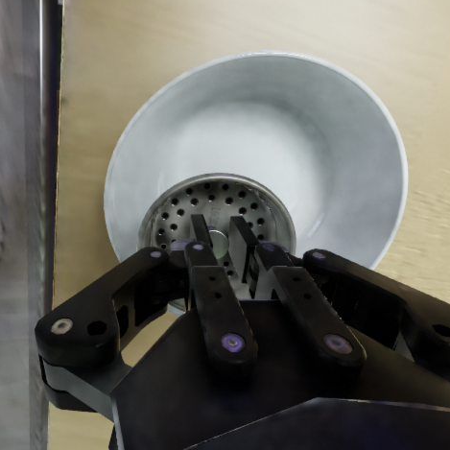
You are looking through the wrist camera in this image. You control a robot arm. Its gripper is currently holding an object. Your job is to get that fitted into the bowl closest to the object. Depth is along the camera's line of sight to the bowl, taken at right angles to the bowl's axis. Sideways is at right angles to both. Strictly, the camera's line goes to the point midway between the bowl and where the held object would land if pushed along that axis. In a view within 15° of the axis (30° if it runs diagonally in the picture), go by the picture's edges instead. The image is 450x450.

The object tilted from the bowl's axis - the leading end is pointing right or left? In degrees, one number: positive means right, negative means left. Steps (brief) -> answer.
Leading end at x=210, y=233
20 mm back along its center line: x=214, y=249
If it were straight, that would be at x=213, y=249
The difference has a component of 1.1 px right
At about 1.94 px/mm, that's 1.1 / 1.94 = 0.6 mm
Its tail end leans asin(0.6 / 20) = 2° that way, so its leading end points left
Answer: -2
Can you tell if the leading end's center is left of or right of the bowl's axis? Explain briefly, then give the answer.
Leading end at x=210, y=233, bowl at x=248, y=215
Gap along the axis ≈ 13.3 mm
Pushed straight in, it lands at x=209, y=224
Its miss has a component of 40.1 px left
Scale that way ≈ 1.66 px/mm
Offset = 40.1 / 1.66 = 24.2 mm
Answer: Left
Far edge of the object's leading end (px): x=227, y=279
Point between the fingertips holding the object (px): x=215, y=231
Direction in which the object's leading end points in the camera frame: [0.04, -0.37, 0.93]
